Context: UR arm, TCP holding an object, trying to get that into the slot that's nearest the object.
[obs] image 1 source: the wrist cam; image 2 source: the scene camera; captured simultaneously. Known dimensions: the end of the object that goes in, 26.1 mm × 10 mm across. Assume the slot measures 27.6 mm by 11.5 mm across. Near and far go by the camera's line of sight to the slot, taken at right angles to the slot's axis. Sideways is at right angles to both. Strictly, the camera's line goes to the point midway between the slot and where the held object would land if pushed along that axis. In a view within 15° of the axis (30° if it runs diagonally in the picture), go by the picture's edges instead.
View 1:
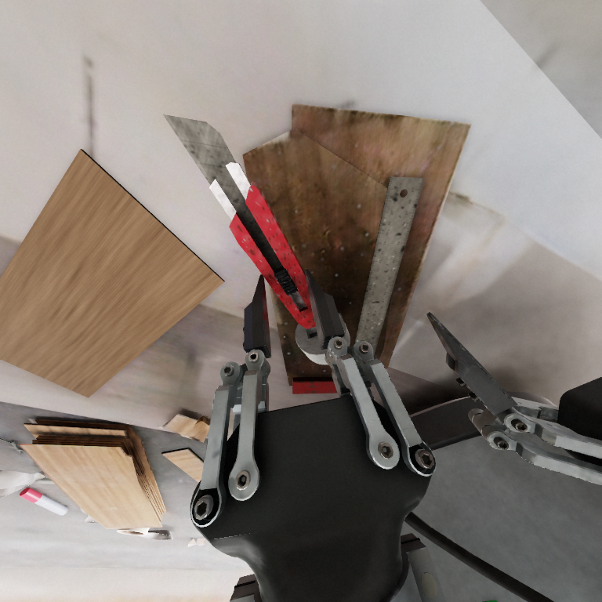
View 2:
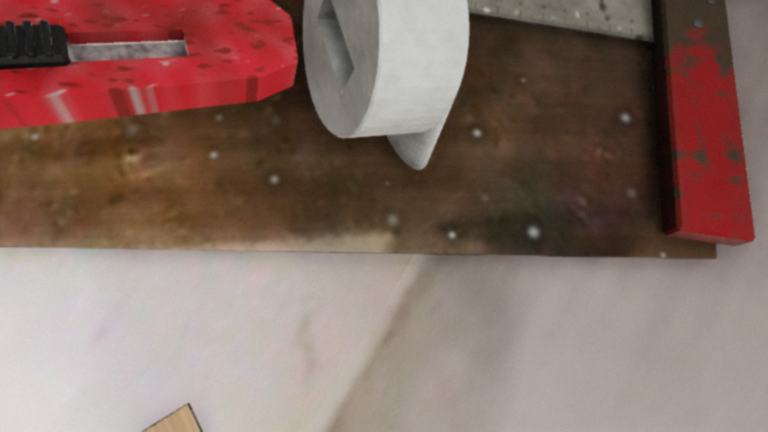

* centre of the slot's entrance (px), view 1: (319, 329)
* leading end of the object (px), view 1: (315, 322)
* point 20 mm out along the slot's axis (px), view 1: (313, 320)
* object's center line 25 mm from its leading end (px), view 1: (306, 307)
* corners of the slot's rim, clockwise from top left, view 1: (306, 329), (330, 320), (333, 329), (308, 339)
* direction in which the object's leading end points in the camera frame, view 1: [0.39, 0.64, 0.67]
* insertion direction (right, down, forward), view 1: [0.36, 0.59, 0.73]
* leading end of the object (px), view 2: (293, 43)
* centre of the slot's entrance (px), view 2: (334, 41)
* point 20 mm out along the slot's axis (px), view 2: (265, 39)
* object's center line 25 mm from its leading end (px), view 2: (198, 47)
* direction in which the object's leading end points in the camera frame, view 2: [0.90, -0.20, 0.40]
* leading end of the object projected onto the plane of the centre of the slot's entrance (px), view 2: (332, 44)
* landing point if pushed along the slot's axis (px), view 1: (319, 328)
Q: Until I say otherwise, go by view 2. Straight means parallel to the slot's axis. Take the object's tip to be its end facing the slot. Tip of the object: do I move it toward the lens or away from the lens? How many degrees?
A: Away from the lens, 3°
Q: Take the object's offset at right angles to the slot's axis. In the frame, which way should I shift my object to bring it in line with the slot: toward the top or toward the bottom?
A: top
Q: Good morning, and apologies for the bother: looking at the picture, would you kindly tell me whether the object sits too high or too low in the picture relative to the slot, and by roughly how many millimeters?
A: Too low, by 0.8 mm
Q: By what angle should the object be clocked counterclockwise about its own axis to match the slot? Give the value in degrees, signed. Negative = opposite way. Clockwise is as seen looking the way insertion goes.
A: -1
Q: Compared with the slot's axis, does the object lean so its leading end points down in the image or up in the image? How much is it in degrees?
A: 4° up
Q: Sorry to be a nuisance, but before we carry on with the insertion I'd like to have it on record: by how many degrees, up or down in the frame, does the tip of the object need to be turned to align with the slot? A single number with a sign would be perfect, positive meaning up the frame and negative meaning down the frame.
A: -4°
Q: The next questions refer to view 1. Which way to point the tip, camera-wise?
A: Away from the camera.
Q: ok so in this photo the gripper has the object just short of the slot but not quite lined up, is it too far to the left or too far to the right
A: too far to the right
